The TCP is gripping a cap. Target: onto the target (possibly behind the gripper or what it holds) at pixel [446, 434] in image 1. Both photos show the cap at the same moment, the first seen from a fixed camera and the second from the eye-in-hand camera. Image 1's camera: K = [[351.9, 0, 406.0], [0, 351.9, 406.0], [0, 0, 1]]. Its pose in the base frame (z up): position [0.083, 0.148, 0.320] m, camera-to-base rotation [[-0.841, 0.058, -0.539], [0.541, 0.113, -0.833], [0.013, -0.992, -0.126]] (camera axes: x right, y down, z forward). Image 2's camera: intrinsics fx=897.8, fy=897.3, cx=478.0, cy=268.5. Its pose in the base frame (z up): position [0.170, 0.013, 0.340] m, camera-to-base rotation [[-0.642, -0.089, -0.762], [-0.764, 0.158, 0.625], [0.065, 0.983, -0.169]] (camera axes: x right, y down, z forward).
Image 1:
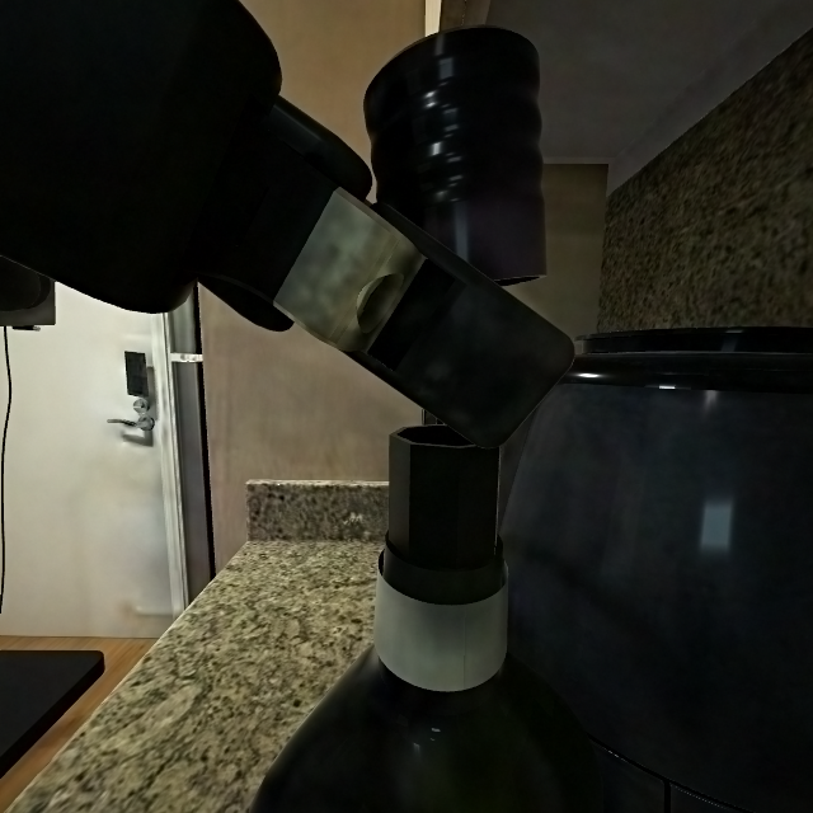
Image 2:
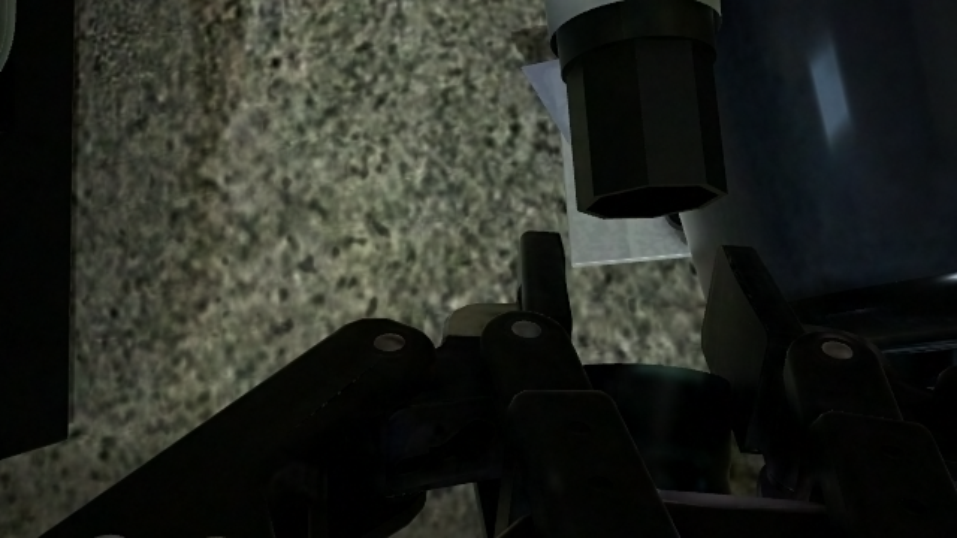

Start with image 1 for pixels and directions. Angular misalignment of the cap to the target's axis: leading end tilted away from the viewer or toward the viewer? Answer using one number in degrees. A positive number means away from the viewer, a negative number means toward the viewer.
8.2
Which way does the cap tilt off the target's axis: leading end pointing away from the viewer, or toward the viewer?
Away
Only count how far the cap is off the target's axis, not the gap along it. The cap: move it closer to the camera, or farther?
Farther
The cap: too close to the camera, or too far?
Too close
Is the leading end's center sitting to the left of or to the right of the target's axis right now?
Right
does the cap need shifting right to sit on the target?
no
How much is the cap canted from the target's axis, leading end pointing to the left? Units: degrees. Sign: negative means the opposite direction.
-7.9
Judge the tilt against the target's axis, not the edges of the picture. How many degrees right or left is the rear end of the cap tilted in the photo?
7.9° left.
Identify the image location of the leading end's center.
[465, 289]
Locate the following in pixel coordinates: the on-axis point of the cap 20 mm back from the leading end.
[454, 179]
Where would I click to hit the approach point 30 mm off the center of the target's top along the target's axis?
[450, 298]
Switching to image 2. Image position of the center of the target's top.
[650, 202]
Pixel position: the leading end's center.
[637, 382]
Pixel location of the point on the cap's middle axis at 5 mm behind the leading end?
[637, 411]
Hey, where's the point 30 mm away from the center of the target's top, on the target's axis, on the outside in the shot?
[668, 374]
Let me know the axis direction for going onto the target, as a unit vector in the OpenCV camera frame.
[-0.06, -0.98, 0.17]
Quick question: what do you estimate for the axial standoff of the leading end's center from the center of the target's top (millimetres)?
30.9 mm
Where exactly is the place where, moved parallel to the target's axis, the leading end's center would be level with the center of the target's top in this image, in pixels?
[621, 208]
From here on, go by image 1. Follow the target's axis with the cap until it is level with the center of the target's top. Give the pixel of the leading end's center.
[460, 439]
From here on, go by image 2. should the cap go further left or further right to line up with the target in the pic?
further right
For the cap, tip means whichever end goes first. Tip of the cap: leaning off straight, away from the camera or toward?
Away
